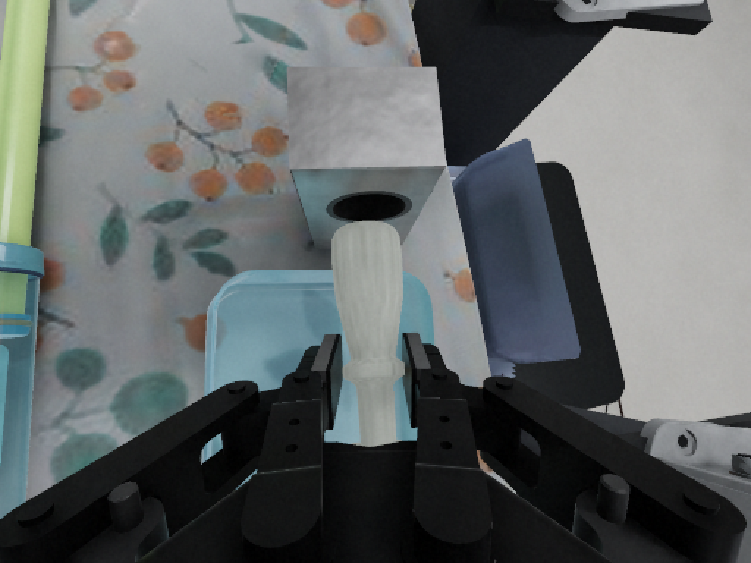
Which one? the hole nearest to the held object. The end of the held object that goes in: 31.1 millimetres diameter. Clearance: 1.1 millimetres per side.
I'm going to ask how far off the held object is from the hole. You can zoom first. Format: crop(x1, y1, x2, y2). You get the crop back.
crop(130, 160, 500, 530)
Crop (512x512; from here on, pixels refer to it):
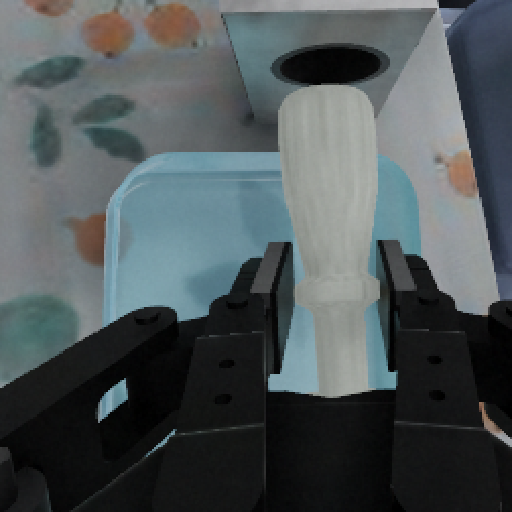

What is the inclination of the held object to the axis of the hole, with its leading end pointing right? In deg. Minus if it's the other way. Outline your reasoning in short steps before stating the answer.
Leading end at (325, 99)
50 mm back along its center line: (334, 254)
If it were straight, that would be at (334, 254)
The difference has a component of 0.2 px right
At about 3.26 px/mm, that's 0.2 / 3.26 = 0.1 mm
Its tail end leans asin(0.1 / 50) = 0° that way
So: 0

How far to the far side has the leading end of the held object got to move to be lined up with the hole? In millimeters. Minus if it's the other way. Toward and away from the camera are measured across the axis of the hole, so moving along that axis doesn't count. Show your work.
Leading end at (325, 99), hole at (330, 68)
Gap along the axis ≈ 10.7 mm
Pushed straight in, it lands at (323, 68)
Its miss has a component of 0.2 px to the far side
Scale that way ≈ 1.12 px/mm
Offset = 0.2 / 1.12 = 0.2 mm
So: -0.2

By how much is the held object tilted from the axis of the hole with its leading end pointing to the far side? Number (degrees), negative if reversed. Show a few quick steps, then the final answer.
If it were straight, the held object would be seen about 72° from end-on
It's seen about 69° from end-on
Its tail end leans 72 - 69 = 3° to the near side, so its leading end points to the far side
So: +3
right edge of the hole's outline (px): (381, 65)
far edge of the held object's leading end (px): (326, 114)
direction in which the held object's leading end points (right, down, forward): [-0.07, -0.97, 0.23]
